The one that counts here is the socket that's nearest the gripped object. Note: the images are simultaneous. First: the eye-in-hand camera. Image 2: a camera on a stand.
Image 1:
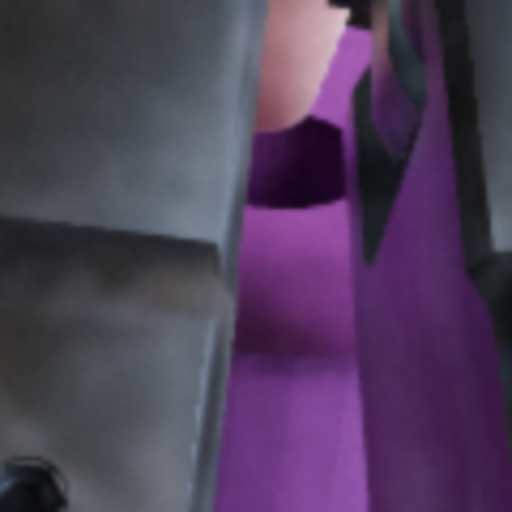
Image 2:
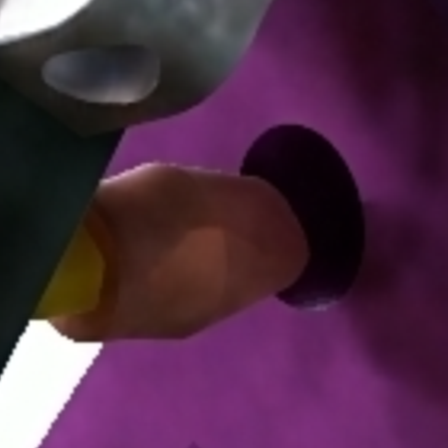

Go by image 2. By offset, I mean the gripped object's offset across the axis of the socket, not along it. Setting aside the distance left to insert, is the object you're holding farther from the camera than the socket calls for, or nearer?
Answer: Nearer

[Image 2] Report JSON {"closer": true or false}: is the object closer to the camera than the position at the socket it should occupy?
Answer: {"closer": true}

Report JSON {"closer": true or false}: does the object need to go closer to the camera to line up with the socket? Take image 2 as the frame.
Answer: {"closer": false}

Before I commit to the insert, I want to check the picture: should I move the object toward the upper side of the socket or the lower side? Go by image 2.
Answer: Move it toward the upper side in the picture.

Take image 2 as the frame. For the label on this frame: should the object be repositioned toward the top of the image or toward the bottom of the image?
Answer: Top

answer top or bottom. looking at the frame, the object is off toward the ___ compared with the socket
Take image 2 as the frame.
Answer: bottom
